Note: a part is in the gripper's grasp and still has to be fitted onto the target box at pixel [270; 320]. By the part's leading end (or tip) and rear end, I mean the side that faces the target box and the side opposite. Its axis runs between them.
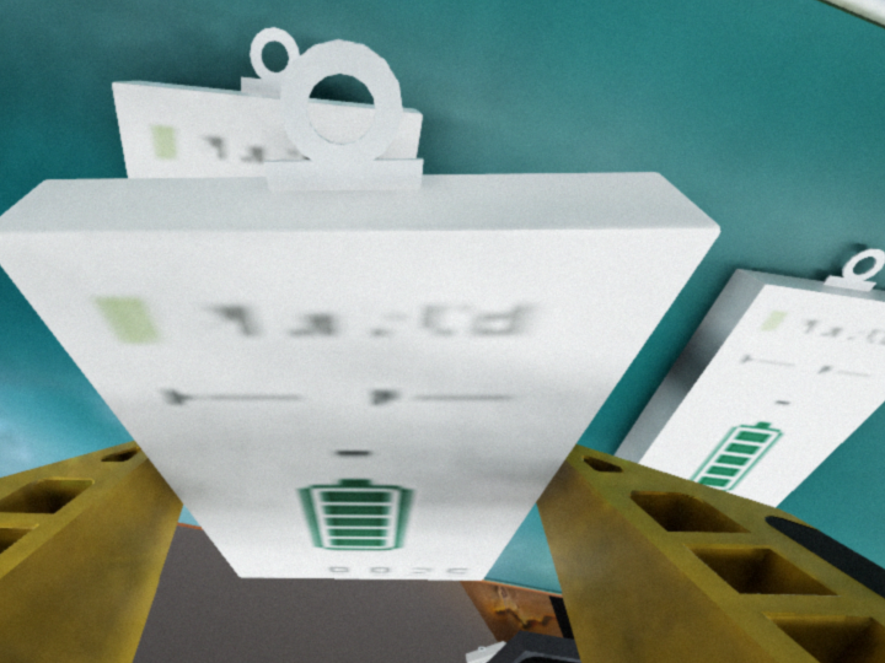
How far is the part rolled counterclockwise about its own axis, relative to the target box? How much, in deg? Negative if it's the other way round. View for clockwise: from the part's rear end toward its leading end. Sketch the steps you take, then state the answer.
Across its leading end, its midline runs from (191, 436) to (524, 437)
Matched to the target box, that would run from (187, 427) to (519, 446)
So it's rolled about 6° counterclockwise
Answer: 6

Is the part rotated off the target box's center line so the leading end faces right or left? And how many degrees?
left, 3°

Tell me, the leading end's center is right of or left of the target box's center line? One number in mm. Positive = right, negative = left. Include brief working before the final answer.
Leading end at (356, 437), target box at (270, 320)
Gap along the axis ≈ 44.7 mm
Pushed straight on, it lands at (359, 331)
Its miss has a component of 88.6 px right
Scale that way ≈ 3.06 px/mm
Offset = 88.6 / 3.06 = 29.0 mm
Answer: 29.0

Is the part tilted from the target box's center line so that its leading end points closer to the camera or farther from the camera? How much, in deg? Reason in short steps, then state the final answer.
Leading end at (356, 437)
10 mm back along its center line: (355, 480)
If it were straight, that would be at (355, 473)
The difference has a component of 7.3 px farther from the camera
At about 3.16 px/mm, that's 7.3 / 3.16 = 2.3 mm
Its rear end leans asin(2.3 / 10) = 13° that way, so its leading end points closer to the camera
Answer: closer, 13°

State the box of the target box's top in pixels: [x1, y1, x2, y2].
[108, 79, 425, 466]

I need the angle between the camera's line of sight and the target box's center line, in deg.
35°

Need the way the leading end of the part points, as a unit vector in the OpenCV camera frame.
[0.02, -0.68, 0.74]
